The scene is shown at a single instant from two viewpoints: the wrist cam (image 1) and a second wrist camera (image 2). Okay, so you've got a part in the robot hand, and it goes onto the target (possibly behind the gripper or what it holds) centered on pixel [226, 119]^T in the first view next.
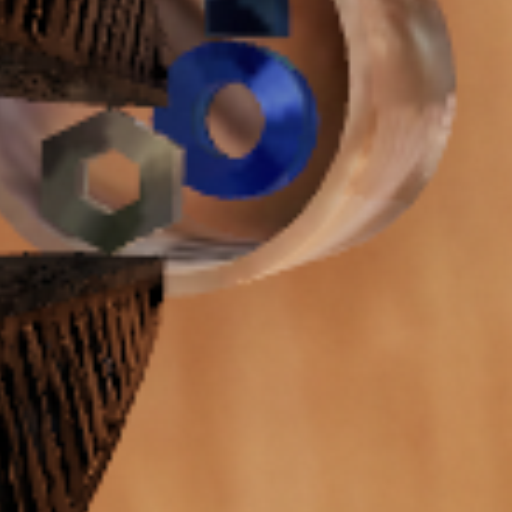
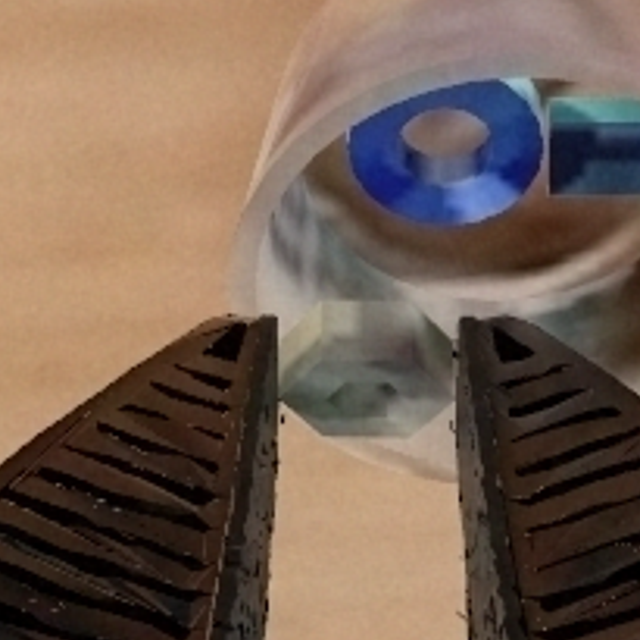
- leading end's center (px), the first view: [118, 180]
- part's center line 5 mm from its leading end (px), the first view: [107, 180]
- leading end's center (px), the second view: [366, 341]
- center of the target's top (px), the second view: [445, 148]
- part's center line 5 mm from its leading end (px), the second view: [366, 399]
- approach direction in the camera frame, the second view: [0.07, -0.60, 0.80]
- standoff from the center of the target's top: 23.0 mm
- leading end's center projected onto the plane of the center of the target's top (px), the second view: [370, 155]
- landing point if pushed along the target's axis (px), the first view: [232, 181]

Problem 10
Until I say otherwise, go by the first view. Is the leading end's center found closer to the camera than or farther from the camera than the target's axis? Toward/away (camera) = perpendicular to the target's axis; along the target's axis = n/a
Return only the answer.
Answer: closer

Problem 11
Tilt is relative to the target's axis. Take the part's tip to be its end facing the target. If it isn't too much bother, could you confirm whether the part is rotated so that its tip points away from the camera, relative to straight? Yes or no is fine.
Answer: Yes

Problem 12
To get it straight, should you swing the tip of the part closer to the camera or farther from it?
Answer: closer

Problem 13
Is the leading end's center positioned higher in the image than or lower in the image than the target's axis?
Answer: lower
